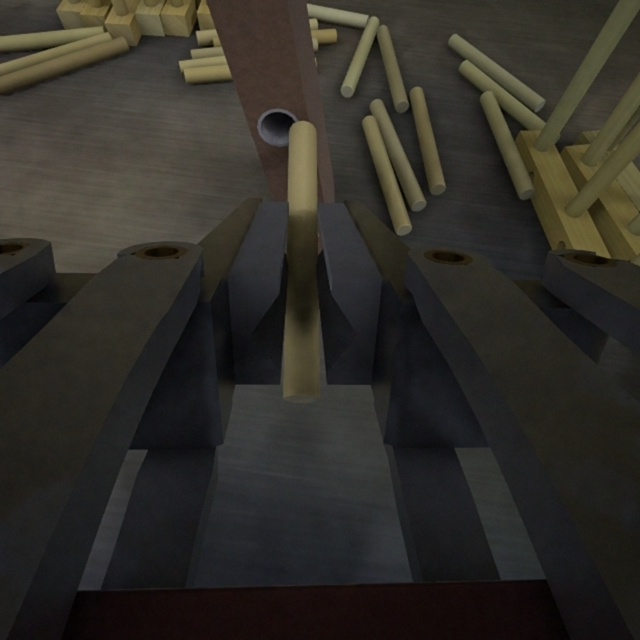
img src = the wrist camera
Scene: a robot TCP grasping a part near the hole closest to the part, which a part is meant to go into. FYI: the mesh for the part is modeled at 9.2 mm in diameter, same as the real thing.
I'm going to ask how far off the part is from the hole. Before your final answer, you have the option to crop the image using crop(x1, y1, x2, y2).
crop(240, 80, 370, 210)
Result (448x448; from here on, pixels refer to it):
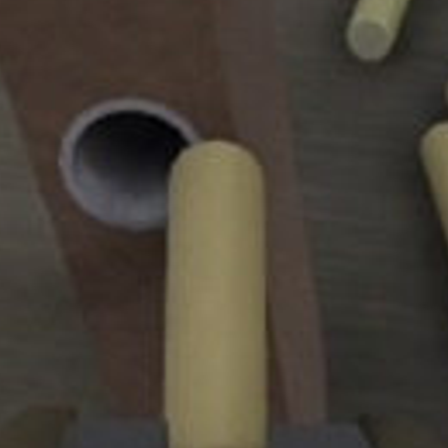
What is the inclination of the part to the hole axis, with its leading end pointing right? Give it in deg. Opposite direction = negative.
-1
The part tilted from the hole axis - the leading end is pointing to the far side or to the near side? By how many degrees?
near side, 4 degrees
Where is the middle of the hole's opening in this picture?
[134, 167]
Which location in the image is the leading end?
[216, 177]
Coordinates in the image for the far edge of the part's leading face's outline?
[214, 214]
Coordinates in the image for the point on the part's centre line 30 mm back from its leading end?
[215, 417]
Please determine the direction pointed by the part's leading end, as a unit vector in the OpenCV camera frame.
[-0.01, -0.92, 0.40]
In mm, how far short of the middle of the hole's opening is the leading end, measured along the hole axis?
2 mm
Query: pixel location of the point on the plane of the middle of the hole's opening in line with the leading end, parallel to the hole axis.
[216, 164]
